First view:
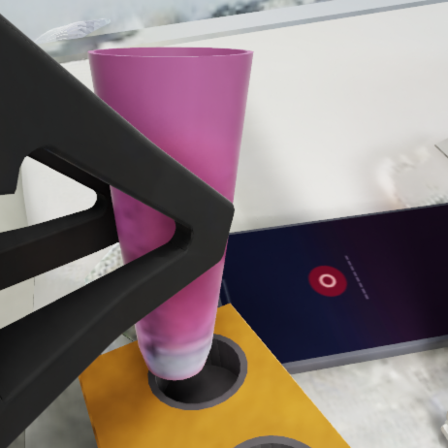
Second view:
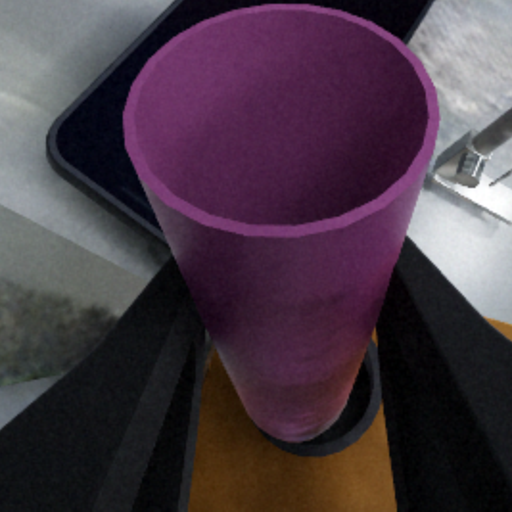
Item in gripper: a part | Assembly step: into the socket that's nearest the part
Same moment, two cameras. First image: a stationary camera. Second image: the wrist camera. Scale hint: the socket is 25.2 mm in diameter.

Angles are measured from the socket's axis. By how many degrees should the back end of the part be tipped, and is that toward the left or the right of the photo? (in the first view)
9.5°, toward the left.
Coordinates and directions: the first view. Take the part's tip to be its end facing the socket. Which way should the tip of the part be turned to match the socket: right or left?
Right
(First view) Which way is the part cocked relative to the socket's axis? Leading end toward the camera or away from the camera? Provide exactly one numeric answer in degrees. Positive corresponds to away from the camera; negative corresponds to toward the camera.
-4.5
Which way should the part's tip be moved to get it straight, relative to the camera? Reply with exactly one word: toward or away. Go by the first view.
away
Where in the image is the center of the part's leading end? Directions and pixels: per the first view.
(175, 360)
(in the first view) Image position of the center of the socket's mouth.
(197, 368)
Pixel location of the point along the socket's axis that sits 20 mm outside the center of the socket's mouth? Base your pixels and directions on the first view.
(187, 315)
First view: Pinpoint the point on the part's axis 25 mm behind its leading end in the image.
(174, 284)
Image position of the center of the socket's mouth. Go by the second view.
(312, 375)
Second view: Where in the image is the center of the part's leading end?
(295, 396)
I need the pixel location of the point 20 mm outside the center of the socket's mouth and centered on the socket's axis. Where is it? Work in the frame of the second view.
(311, 350)
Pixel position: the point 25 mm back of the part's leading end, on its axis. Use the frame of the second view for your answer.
(293, 338)
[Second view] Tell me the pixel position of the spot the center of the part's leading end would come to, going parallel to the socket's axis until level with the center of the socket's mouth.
(296, 400)
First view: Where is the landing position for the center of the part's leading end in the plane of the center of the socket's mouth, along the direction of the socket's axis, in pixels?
(178, 371)
